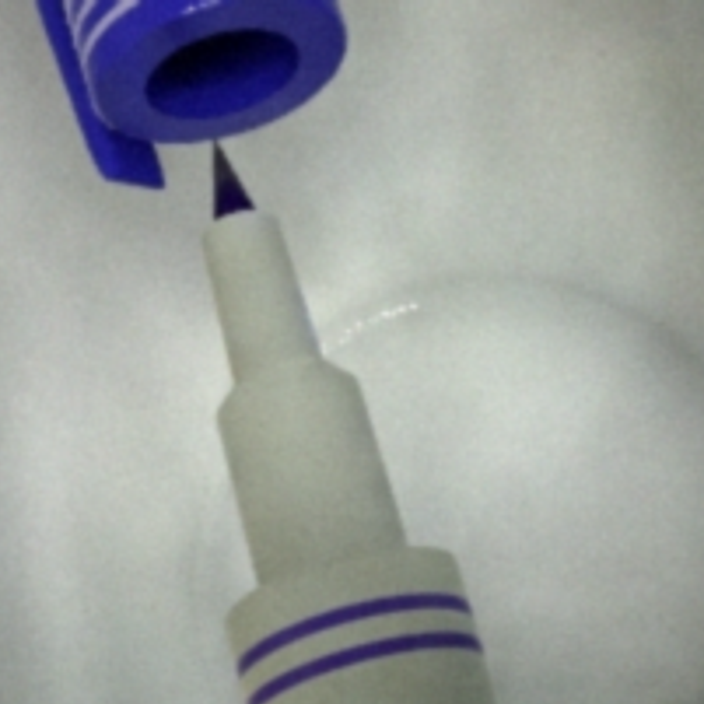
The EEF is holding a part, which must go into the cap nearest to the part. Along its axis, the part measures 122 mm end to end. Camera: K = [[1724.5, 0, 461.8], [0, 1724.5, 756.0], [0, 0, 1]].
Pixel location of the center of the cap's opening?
(222, 75)
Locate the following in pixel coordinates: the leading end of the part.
(212, 132)
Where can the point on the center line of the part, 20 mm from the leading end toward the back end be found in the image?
(285, 390)
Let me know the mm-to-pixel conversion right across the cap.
14.5
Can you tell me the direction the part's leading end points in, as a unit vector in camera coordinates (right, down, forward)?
[-0.27, -0.94, 0.20]
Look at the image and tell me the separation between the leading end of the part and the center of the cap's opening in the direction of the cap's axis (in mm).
2.8
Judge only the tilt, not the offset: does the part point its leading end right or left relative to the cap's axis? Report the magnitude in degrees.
1° right
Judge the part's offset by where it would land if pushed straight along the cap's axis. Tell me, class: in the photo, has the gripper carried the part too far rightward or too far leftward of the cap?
It has carried it too far leftward.
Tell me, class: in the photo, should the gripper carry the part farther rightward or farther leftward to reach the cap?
It should carry it farther rightward.
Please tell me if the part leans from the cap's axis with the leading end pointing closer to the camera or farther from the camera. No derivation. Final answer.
Farther
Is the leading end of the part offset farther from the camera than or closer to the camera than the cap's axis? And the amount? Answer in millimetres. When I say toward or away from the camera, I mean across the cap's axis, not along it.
1.8 mm farther
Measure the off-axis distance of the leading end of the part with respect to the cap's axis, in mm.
2.6
